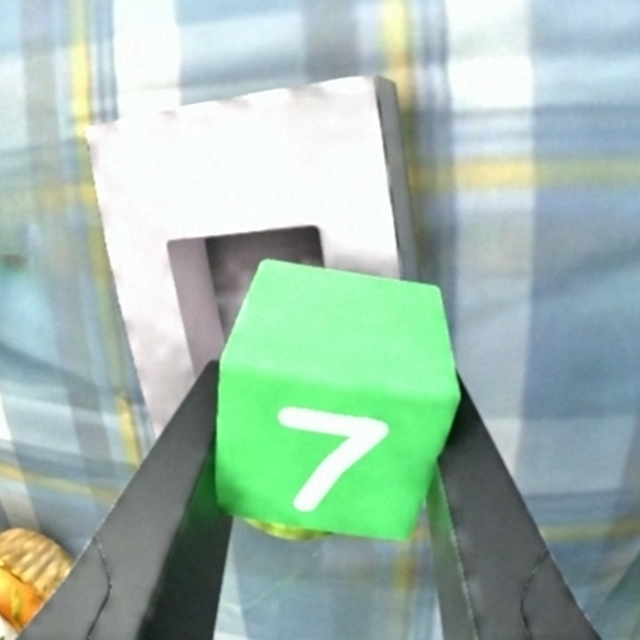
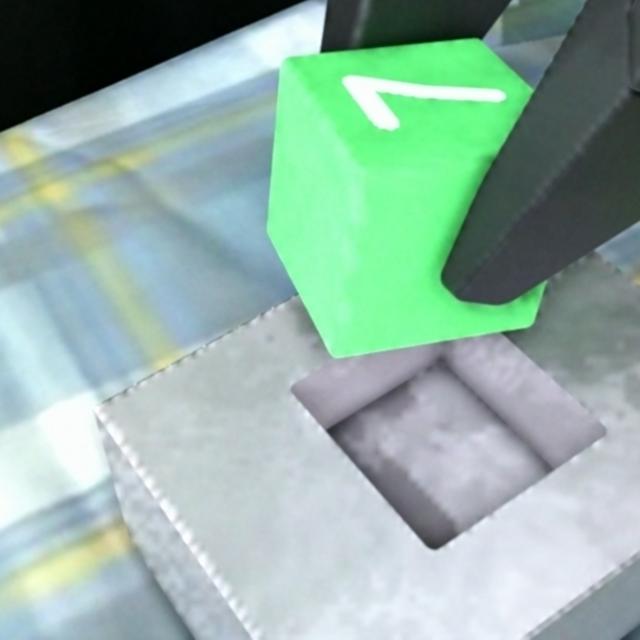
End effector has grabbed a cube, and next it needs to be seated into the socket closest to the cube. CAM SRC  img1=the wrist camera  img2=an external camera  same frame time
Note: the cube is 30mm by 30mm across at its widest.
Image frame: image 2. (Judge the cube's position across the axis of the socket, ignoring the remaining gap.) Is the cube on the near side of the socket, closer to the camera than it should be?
No
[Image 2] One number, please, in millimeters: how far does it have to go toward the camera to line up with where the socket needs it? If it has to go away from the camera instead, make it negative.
+16 mm
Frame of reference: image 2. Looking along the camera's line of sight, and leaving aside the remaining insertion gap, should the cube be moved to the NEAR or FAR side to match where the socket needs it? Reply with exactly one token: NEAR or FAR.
NEAR
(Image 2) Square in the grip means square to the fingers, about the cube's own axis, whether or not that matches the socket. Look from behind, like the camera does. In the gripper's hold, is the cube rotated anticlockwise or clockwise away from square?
It's rotated clockwise by 10.3 degrees.
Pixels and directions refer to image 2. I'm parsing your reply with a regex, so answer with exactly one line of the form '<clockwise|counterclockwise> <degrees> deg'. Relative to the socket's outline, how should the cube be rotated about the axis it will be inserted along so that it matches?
counterclockwise 17.8 deg
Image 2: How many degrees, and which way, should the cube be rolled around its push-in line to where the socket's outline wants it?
17.8° counterclockwise.
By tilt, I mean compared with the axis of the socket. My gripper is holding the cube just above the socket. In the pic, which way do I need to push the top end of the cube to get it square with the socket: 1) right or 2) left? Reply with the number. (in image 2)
2
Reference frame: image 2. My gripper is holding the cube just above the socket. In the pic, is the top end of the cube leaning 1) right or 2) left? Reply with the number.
1
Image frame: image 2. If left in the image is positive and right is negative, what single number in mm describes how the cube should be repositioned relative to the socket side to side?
-10 mm
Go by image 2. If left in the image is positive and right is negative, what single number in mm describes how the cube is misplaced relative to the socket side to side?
+10 mm
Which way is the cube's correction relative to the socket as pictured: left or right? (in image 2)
Right
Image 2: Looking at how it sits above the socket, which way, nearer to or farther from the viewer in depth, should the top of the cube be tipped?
Toward the viewer
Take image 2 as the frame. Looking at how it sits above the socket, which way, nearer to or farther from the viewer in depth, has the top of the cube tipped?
Away from the viewer
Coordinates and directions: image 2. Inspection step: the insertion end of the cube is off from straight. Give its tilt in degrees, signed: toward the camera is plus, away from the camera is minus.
11.3°
